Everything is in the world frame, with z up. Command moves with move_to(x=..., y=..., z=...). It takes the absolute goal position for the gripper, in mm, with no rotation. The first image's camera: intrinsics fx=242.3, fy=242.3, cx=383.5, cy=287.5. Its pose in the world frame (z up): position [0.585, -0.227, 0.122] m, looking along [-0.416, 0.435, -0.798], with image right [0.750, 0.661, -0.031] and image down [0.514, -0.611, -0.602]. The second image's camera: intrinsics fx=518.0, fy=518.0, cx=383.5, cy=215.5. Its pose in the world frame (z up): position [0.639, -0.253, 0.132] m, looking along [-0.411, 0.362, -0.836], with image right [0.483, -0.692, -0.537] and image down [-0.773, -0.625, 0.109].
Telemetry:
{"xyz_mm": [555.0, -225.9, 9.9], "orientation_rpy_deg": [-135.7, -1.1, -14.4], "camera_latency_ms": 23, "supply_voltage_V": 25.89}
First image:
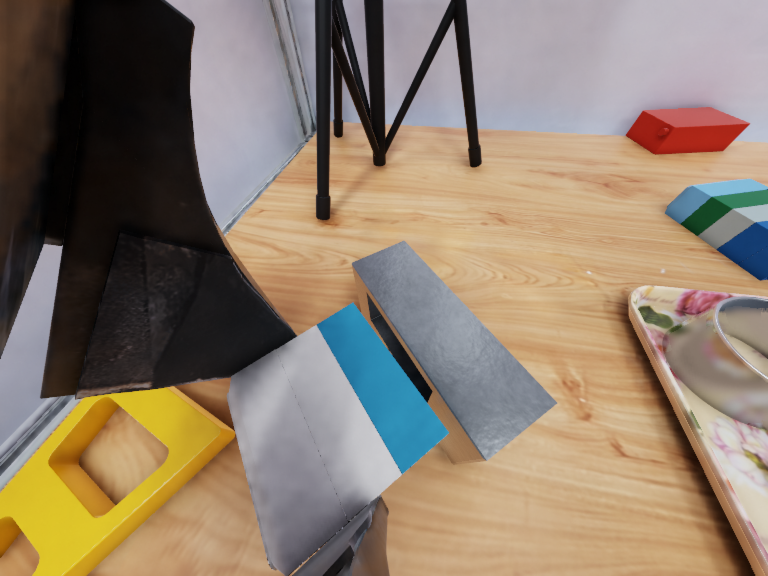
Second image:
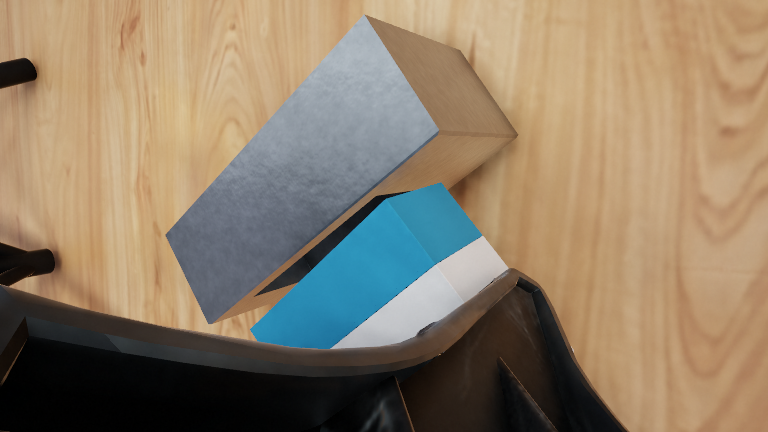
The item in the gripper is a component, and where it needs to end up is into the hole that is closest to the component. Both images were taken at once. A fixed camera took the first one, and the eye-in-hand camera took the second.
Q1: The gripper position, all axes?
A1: [555.0, -225.9, 9.9]
